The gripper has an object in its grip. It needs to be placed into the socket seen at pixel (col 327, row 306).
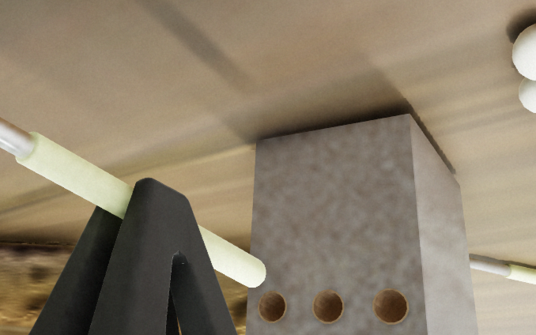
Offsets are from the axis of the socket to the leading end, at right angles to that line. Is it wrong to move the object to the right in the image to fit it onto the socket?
No
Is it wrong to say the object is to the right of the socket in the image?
Yes
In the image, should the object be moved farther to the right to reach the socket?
Yes
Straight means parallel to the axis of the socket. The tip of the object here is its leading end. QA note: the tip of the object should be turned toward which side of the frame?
Left
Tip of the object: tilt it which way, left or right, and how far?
2.1° to the left
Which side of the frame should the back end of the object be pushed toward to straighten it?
Right
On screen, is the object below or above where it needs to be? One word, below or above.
above
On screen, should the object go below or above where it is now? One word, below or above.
below
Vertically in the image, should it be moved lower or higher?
Lower
